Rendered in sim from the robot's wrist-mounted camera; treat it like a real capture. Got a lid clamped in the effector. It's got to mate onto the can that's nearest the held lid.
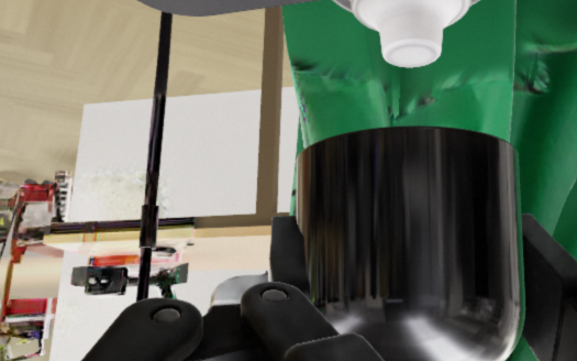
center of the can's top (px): [411, 56]
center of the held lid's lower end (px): [404, 162]
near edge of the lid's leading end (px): [403, 125]
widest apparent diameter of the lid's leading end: 222 px
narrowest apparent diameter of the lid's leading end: 63 px
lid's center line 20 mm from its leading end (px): [406, 242]
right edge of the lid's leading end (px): [517, 158]
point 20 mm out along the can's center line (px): [412, 126]
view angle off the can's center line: 63.7 degrees
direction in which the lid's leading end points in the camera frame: [0.02, -0.97, 0.25]
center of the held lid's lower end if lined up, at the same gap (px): [413, 169]
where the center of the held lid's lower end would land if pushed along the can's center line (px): [403, 45]

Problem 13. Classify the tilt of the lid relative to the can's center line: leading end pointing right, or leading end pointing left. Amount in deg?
0.4 degrees left

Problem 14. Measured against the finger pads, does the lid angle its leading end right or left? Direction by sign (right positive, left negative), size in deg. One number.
2.5

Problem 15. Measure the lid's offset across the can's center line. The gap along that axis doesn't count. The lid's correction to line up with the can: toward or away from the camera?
Away

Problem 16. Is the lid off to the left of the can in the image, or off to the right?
It's off to the left.

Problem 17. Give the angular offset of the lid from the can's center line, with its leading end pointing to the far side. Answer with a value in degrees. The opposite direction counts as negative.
-1.0
